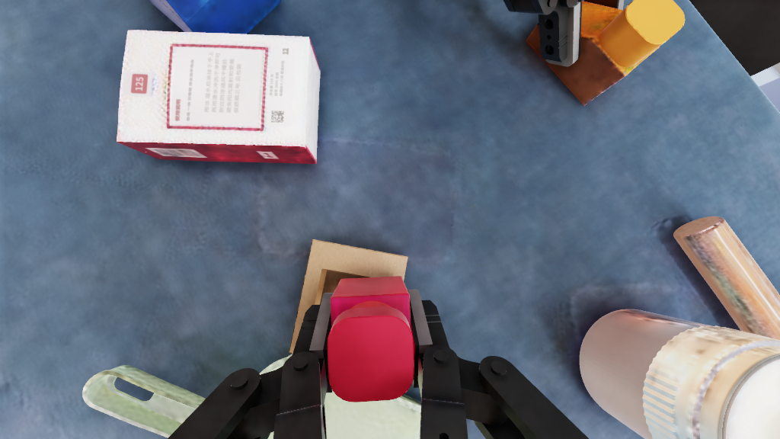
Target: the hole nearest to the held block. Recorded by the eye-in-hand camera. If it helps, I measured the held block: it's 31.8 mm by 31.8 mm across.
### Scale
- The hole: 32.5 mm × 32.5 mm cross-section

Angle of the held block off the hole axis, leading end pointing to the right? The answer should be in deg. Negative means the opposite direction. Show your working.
Leading end at [372, 307]
50 mm back along its center line: [371, 347]
If it were straight, that would be at [369, 332]
The difference has a component of 1.6 px to the right
At about 2.77 px/mm, that's 1.6 / 2.77 = 0.6 mm
Its rear end leans asin(0.6 / 50) = 1° that way, so its leading end points to the left
Answer: -1
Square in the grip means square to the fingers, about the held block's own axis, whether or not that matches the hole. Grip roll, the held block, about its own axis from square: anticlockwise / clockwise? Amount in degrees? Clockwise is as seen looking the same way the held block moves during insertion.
1° anticlockwise
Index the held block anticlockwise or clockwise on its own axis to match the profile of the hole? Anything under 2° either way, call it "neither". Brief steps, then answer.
Across its leading end, its midline runs from [341, 309] to [402, 306]
Matched to the hole, that would run from [342, 302] to [402, 313]
So it's rolled about 13° anticlockwise
Answer: Clockwise
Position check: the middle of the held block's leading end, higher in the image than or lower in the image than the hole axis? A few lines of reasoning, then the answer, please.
Leading end at [372, 307], hole at [345, 303]
Gap along the axis ≈ 5.6 mm
Pushed straight in, it lands at [372, 306]
Its miss has a component of 2.2 px toward the bottom of the picture
Scale that way ≈ 1.91 px/mm
Offset = 2.2 / 1.91 = 1.2 mm
Answer: Lower
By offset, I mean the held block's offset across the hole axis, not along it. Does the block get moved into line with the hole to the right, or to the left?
left
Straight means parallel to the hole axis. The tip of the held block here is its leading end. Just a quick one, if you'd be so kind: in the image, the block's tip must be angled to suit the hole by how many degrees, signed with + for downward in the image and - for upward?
+6°
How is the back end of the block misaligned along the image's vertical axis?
Tilted down
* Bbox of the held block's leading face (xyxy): [340, 275, 404, 340]
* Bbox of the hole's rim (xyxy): [309, 268, 381, 340]
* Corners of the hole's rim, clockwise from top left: [322, 268], [381, 279], [369, 340], [309, 329]
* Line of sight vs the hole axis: 11°
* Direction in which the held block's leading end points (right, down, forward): [-0.05, -0.01, 1.00]
